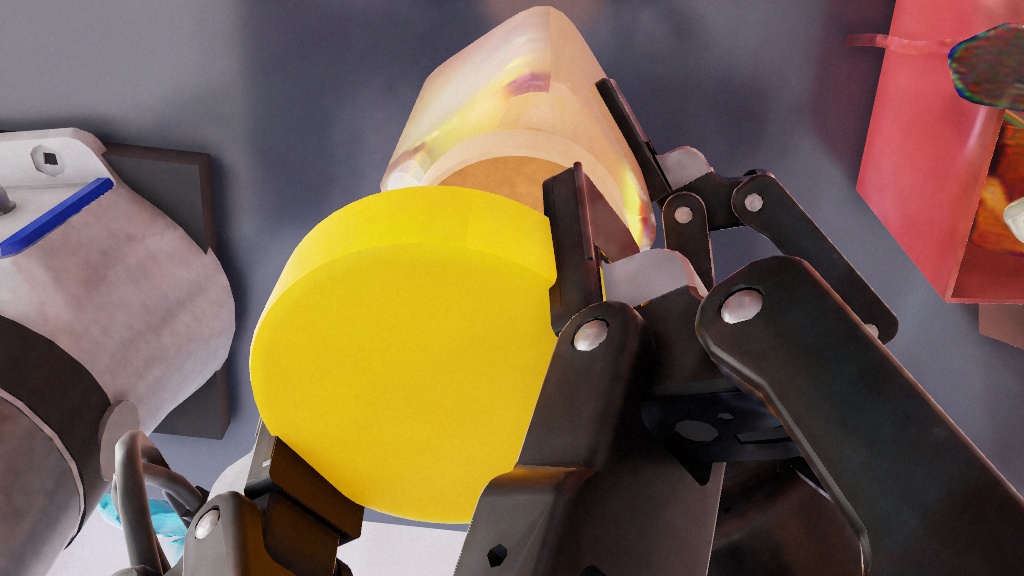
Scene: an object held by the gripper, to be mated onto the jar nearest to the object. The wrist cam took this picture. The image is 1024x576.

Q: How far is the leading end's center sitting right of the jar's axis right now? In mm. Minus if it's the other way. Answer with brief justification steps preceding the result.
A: Leading end at (448, 339), jar at (516, 259)
Gap along the axis ≈ 53.8 mm
Pushed straight on, it lands at (473, 208)
Its miss has a component of 49.0 px left
Scale that way ≈ 4.37 px/mm
Offset = 49.0 / 4.37 = 11.2 mm
Answer: -11.2

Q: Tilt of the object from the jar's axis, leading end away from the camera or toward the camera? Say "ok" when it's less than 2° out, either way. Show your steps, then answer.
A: If it were straight, the object would be seen about 34° from end-on
It's seen about 39° from end-on
Its rear end leans 39 - 34 = 5° away from the camera, so its leading end points toward the camera
Answer: Toward

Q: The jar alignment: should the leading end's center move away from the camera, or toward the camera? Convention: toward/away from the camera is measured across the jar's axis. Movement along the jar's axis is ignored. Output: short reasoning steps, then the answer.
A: Leading end at (448, 339), jar at (516, 259)
Gap along the axis ≈ 53.8 mm
Pushed straight on, it lands at (473, 208)
Its miss has a component of 44.6 px toward the camera
Scale that way ≈ 3.93 px/mm
Offset = 44.6 / 3.93 = 11.3 mm
Answer: Away

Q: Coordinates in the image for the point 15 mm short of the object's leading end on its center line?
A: (437, 399)

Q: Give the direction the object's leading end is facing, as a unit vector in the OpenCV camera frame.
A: [0.05, -0.57, 0.82]

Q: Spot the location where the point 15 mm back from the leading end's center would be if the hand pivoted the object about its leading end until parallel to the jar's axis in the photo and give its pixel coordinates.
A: (437, 392)

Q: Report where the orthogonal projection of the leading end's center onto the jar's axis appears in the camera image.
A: (505, 400)
